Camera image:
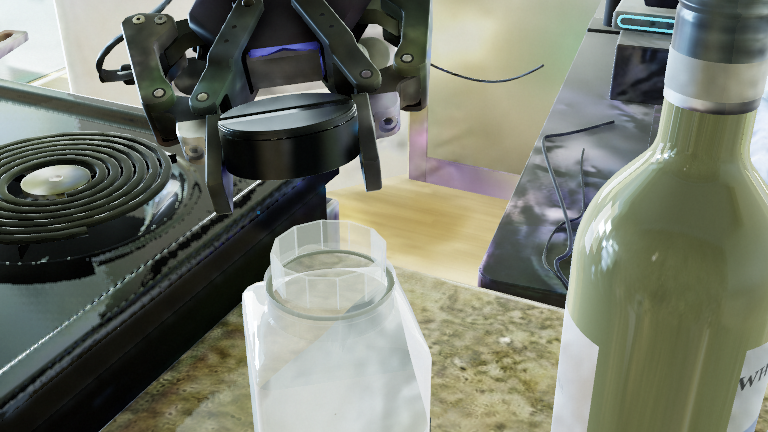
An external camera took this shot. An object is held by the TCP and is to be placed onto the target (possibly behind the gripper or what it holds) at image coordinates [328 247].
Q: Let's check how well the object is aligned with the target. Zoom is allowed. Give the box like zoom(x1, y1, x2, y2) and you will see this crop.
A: zoom(130, 10, 470, 350)
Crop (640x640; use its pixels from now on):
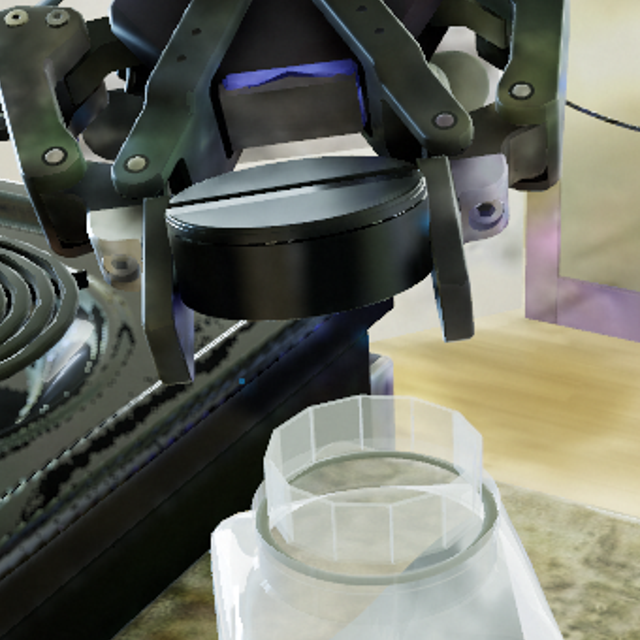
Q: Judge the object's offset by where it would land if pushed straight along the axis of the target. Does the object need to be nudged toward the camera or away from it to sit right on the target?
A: Toward it
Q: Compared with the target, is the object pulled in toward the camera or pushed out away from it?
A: Pushed out
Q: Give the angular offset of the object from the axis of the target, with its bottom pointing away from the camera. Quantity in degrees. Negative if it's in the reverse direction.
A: -7
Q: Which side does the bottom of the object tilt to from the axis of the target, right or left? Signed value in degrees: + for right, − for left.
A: 5
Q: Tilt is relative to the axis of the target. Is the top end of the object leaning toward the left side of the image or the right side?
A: Left side
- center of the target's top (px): (374, 447)
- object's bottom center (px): (308, 276)
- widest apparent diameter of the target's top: 217 px
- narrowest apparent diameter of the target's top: 112 px
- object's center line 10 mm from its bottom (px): (301, 232)
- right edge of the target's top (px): (484, 442)
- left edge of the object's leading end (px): (180, 293)
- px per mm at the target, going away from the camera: 2.3
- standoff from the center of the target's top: 39.0 mm
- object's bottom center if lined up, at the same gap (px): (368, 289)
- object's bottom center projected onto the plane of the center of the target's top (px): (317, 432)
